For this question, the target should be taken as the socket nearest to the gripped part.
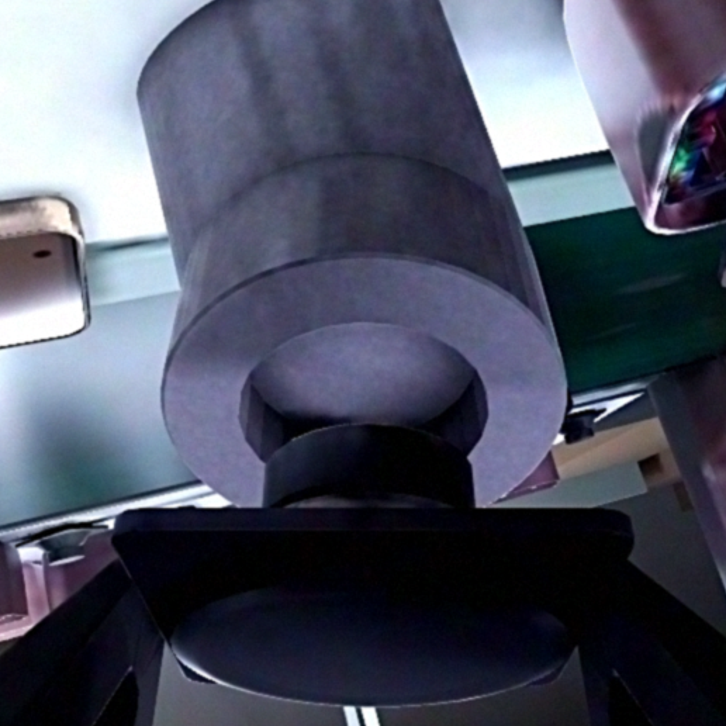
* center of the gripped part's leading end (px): (367,473)
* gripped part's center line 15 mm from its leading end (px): (369,582)
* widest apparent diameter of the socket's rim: 251 px
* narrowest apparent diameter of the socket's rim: 173 px
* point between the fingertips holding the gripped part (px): (369,583)
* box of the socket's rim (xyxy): [238, 321, 488, 495]
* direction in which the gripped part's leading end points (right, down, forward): [0.02, -0.79, 0.62]
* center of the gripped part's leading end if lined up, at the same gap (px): (366,564)
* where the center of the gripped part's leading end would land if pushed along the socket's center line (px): (363,326)

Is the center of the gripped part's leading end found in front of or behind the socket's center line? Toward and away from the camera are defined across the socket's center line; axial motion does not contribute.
in front

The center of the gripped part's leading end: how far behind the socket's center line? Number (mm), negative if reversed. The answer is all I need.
-21.0

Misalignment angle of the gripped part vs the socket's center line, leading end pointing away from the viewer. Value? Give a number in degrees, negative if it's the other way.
-12.0

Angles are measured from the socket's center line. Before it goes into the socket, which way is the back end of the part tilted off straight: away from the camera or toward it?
The back end is tilted 12.0° away from the camera.
